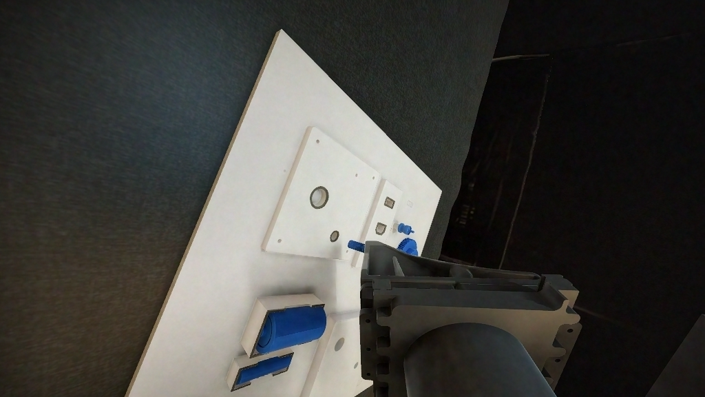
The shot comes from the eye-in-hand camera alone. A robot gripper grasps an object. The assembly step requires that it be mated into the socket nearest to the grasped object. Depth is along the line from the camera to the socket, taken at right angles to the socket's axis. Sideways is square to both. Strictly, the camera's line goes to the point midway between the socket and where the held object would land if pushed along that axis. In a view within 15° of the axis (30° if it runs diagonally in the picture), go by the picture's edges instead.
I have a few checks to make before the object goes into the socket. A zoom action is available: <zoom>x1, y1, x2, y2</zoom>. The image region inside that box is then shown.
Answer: <zoom>300, 200, 400, 300</zoom>
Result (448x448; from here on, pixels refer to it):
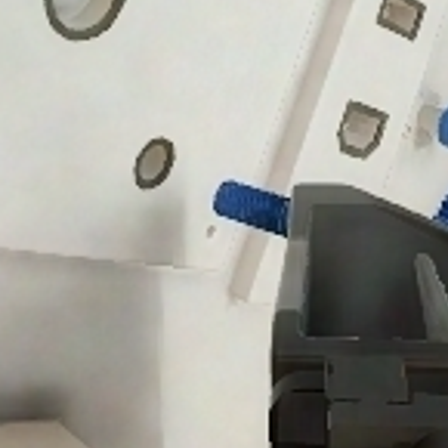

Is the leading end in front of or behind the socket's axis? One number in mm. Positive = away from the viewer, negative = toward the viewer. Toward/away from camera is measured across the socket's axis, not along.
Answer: 0.1

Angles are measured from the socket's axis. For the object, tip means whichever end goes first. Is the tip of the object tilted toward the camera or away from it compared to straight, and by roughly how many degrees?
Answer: Toward the camera, 9°

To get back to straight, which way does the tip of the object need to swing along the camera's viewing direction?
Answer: Away from the camera

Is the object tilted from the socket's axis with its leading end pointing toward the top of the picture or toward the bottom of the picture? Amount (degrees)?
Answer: down, 7°

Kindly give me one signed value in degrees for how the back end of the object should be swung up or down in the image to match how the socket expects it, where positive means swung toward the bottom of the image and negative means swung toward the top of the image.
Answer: +7°
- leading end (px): (223, 197)
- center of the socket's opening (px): (154, 163)
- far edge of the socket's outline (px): (165, 168)
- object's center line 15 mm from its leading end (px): (283, 216)
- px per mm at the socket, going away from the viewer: 2.9
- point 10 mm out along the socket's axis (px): (183, 177)
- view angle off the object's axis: 61°
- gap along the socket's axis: 22.7 mm
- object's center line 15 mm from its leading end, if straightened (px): (274, 222)
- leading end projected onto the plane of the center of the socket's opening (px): (154, 163)
